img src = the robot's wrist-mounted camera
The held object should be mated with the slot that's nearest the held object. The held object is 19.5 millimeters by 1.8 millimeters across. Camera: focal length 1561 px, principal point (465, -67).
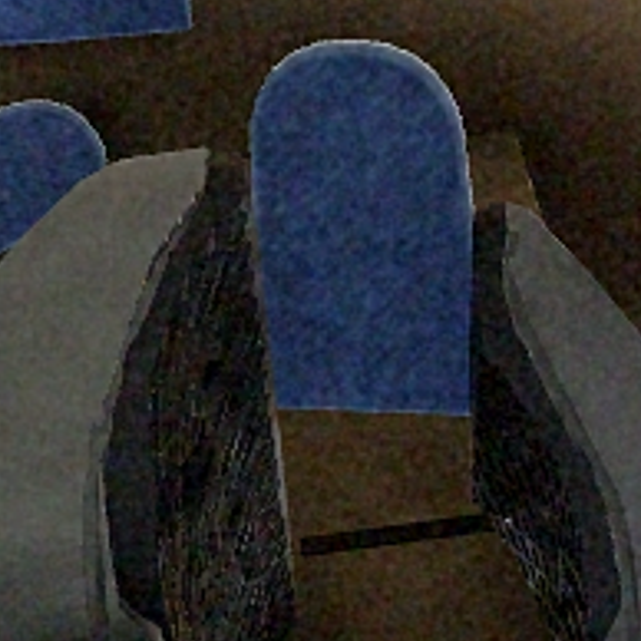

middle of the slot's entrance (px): (405, 533)
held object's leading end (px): (378, 406)
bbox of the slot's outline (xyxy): [299, 510, 510, 557]
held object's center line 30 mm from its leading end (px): (355, 118)
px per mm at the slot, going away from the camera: 7.8
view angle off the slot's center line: 46°
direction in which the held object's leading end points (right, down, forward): [0.04, 0.92, 0.40]
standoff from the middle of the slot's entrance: 1.74 cm
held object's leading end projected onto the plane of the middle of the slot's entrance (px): (390, 553)
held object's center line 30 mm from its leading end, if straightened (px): (353, 117)
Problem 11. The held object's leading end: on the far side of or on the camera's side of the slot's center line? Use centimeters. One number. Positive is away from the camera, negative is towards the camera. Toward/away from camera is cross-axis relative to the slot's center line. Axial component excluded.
-0.23
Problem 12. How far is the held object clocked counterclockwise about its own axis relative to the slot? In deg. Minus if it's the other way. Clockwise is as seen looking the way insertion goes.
-13
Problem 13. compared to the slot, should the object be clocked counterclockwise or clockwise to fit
counterclockwise
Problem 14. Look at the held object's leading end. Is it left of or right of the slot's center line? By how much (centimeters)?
left, 0.15 cm
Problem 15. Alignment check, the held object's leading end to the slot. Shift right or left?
right
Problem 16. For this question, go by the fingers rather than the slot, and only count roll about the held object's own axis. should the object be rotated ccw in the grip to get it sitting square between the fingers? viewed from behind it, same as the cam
yes
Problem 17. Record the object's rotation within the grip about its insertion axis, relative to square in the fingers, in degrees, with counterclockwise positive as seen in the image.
-11°
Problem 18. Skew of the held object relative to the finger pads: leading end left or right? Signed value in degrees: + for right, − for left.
2
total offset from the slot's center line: 0.27 cm
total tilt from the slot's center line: 0°
